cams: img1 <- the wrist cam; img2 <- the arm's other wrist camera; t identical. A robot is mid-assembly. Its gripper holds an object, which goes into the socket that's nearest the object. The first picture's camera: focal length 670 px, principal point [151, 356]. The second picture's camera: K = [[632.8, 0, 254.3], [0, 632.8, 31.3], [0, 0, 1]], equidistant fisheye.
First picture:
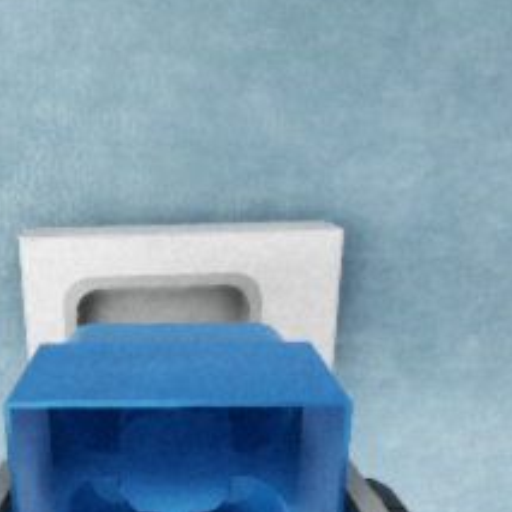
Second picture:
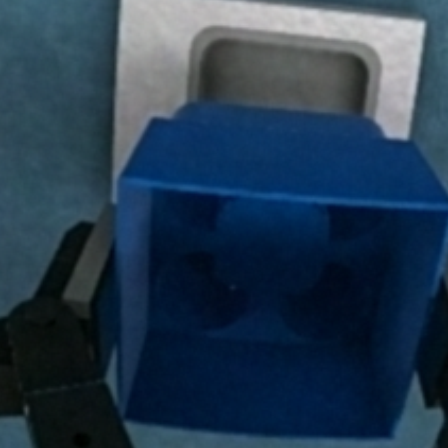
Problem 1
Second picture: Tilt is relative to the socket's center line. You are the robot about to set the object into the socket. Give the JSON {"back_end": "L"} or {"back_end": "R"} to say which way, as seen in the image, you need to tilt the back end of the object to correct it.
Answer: {"back_end": "L"}

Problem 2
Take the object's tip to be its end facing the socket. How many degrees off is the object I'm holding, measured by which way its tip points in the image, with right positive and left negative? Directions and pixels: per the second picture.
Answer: -5.8°

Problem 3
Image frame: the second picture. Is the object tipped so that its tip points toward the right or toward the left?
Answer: Its tip points toward the left.

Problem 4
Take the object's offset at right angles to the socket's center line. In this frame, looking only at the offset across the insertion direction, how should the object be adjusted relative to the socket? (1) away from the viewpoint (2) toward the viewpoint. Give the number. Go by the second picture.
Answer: 2

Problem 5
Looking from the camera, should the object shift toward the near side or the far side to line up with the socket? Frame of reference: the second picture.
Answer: Near side

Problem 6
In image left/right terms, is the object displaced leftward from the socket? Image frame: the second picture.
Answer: No

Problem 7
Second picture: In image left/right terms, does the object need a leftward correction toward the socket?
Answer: Yes

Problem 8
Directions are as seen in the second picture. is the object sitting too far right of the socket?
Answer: yes
